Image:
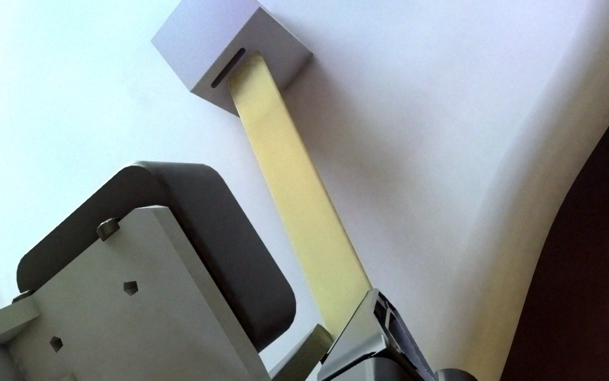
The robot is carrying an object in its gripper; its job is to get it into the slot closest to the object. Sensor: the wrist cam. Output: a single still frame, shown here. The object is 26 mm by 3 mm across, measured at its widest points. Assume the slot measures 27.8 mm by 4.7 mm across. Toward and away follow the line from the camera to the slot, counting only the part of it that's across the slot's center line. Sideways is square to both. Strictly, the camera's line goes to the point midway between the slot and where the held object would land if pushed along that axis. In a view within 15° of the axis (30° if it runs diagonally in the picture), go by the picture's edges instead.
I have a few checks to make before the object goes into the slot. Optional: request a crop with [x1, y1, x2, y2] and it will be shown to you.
[170, 0, 390, 220]
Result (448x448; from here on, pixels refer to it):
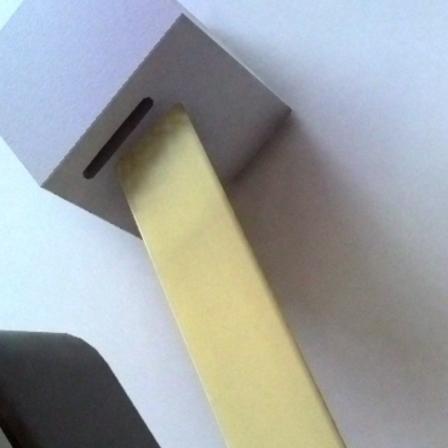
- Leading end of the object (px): (147, 136)
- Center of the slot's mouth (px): (117, 138)
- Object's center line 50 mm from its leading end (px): (208, 275)
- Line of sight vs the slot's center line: 46°
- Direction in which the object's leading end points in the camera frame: [-0.36, -0.79, 0.50]
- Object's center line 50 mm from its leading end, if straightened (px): (251, 252)
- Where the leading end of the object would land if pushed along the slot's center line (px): (138, 126)
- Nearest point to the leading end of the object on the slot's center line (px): (127, 149)
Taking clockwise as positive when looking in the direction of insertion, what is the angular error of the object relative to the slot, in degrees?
-5°
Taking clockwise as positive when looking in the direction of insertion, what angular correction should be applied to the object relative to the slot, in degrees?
5°
